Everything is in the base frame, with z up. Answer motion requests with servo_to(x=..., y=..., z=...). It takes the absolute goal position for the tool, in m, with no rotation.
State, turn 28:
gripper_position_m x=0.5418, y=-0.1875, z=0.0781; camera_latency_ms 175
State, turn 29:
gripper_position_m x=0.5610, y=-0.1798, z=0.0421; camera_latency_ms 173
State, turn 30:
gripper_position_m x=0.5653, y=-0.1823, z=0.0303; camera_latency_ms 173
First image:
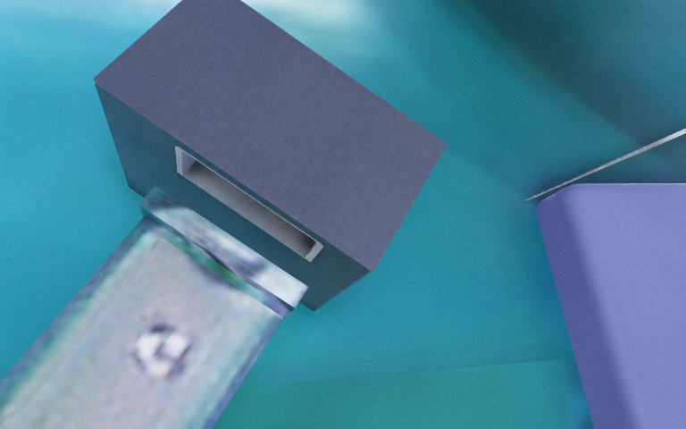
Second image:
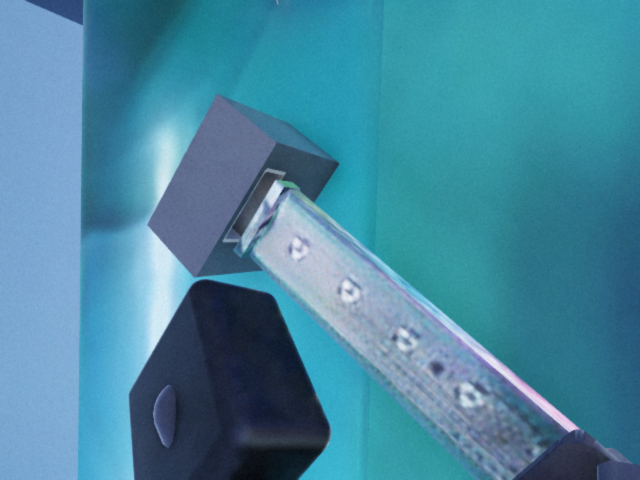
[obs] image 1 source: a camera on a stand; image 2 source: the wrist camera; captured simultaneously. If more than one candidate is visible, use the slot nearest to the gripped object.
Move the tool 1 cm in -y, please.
servo_to(x=0.5653, y=-0.1923, z=0.0303)
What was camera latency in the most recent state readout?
173 ms
